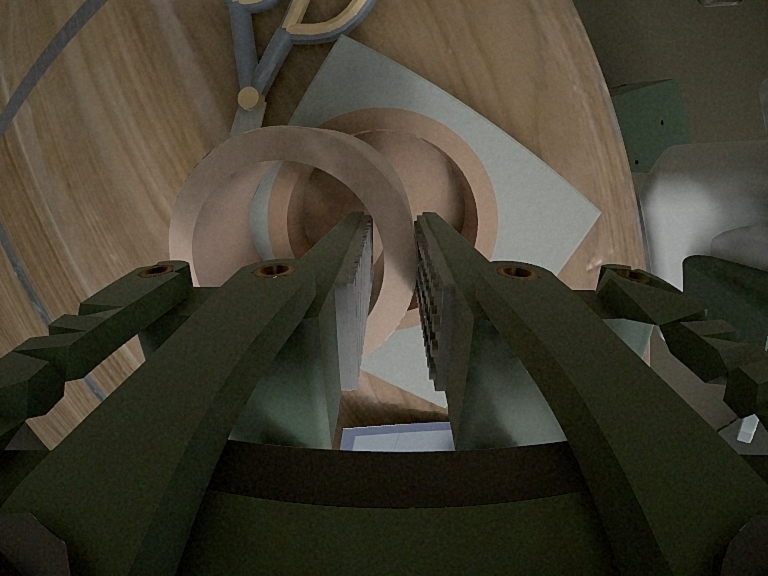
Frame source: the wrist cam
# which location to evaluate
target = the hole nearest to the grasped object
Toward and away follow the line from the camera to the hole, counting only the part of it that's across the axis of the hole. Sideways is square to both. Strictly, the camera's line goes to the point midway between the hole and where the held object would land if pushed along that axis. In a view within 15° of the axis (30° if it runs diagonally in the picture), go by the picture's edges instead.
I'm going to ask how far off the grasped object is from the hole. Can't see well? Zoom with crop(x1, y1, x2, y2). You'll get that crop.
crop(130, 0, 600, 470)
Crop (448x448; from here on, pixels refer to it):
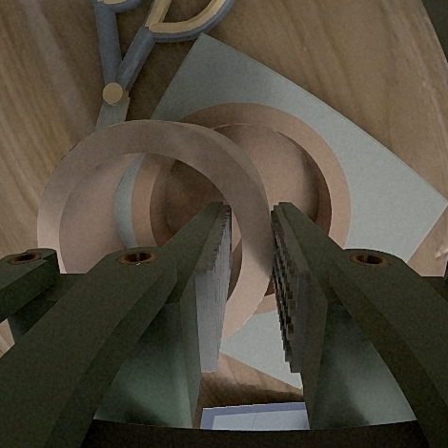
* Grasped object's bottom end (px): [177, 213]
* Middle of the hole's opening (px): [240, 216]
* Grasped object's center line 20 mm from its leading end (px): [166, 225]
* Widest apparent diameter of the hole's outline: 182 px
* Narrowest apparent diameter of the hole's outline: 175 px
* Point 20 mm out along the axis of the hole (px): [238, 229]
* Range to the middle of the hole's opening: 15.2 cm
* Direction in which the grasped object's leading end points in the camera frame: [0.03, -0.40, 0.92]
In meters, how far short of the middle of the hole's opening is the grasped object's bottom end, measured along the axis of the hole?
Unclear from nearly end-on: roughly 0.0000 to 0.0050 m. A look from the side would settle it.
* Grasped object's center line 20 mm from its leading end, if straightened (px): [167, 226]
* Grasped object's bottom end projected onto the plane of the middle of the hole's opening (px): [178, 212]
